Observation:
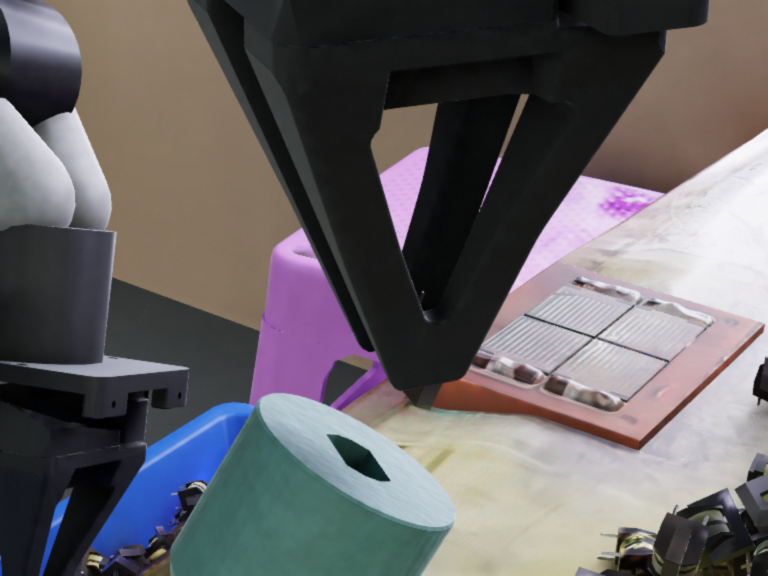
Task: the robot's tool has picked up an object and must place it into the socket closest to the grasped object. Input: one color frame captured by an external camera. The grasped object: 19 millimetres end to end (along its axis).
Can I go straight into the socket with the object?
No. Tilt the object's tail end 7° to the right and 4° further from the camera, pivoting on its leading end. Shift the object 0.001 m to the left and 0.002 m nearer to the camera. Then slide it straight in.

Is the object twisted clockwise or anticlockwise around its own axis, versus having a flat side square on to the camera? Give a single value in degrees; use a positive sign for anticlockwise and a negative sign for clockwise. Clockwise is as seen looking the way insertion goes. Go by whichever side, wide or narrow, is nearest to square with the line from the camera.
33

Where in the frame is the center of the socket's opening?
(358, 457)

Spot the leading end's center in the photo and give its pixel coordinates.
(407, 389)

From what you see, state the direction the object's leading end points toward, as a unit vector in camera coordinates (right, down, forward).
[-0.39, 0.88, 0.26]

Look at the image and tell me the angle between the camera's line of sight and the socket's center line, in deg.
73

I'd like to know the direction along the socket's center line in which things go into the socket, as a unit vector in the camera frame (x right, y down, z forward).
[-0.51, 0.84, 0.20]

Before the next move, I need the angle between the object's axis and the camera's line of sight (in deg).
71

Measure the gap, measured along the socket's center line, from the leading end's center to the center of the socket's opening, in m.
0.016

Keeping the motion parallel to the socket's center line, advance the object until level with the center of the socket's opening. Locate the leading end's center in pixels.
(364, 458)

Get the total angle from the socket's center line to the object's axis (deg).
8
